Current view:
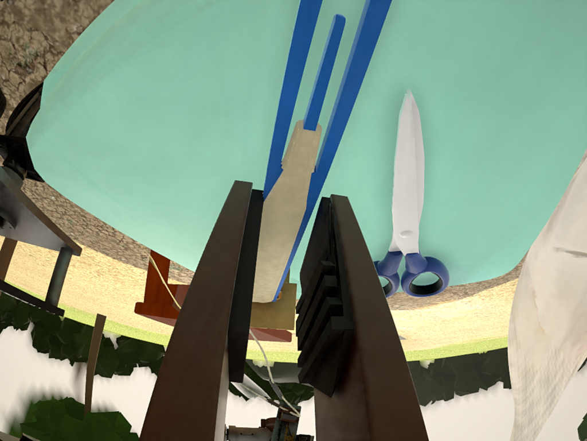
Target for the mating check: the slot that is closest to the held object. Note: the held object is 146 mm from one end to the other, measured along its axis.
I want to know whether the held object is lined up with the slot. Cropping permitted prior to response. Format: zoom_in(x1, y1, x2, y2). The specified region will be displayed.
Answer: zoom_in(220, 260, 320, 360)
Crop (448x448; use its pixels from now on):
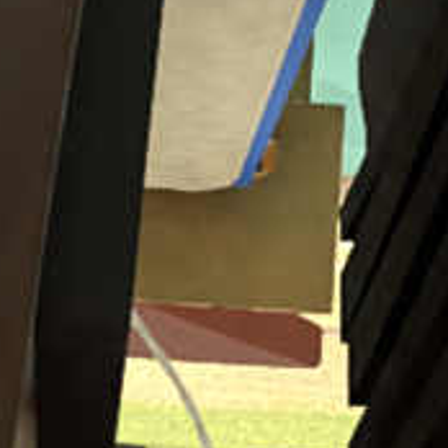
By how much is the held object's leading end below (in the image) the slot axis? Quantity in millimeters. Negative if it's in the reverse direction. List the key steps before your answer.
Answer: Leading end at [185, 175], slot at [207, 151]
Gap along the axis ≈ 1.3 mm
Pushed straight in, it lands at [184, 175]
Its miss has a component of 24.2 px down in the image
Scale that way ≈ 9.62 px/mm
Offset = 24.2 / 9.62 = 2.5 mm
Answer: 2.5
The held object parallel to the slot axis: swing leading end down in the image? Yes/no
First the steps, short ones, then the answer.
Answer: Leading end at [185, 175]
30 mm back along its center line: [213, 64]
If it were straight, that would be at [188, 174]
The difference has a component of 112.1 px up in the image
At about 12.52 px/mm, that's 112.1 / 12.52 = 9.0 mm
Its back end leans asin(9.0 / 30) = 17° that way, so its leading end points down in the image
Answer: No
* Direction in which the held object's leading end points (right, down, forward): [-0.18, 0.55, 0.82]
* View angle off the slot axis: 2°
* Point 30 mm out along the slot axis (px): [217, 143]
